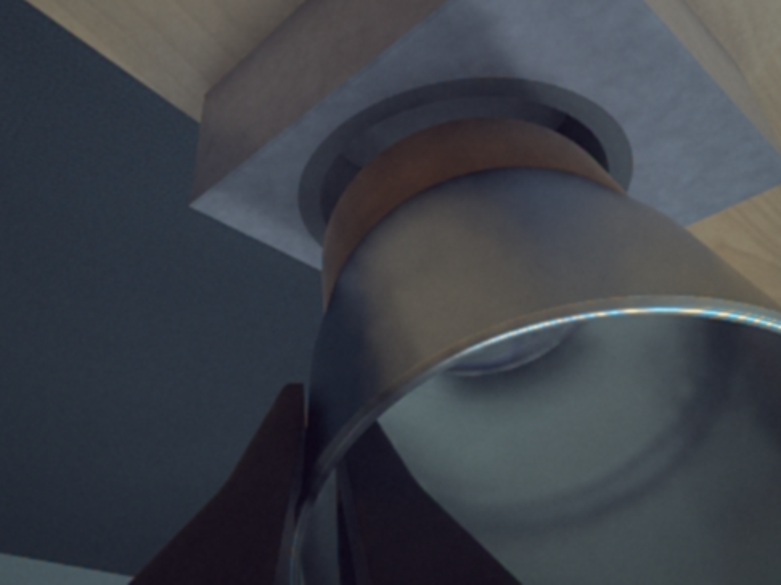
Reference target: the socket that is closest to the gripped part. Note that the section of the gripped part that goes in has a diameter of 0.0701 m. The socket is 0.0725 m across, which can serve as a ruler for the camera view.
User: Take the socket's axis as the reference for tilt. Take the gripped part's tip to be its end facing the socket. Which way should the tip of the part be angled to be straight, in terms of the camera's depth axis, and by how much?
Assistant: Toward the camera, 28°
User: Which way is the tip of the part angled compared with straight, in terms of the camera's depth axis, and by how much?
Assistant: Away from the camera, 28°
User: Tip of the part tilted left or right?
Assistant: Left
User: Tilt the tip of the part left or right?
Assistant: Right
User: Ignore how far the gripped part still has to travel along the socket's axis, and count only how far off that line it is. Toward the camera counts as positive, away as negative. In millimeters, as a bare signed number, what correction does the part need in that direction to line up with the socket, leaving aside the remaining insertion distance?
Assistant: -6.6
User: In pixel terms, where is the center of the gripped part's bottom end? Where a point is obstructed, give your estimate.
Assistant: (472, 261)
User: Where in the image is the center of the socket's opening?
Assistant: (460, 199)
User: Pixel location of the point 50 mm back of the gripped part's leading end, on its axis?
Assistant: (532, 404)
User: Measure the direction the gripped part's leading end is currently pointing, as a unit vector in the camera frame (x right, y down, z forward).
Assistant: [0.00, -0.39, 0.92]
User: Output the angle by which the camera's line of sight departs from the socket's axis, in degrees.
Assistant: 53°
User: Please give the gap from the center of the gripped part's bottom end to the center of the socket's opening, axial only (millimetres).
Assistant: 23.1 mm
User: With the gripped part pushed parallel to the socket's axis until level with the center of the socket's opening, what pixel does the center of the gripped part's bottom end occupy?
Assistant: (459, 183)
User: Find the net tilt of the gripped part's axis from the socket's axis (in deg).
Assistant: 29°
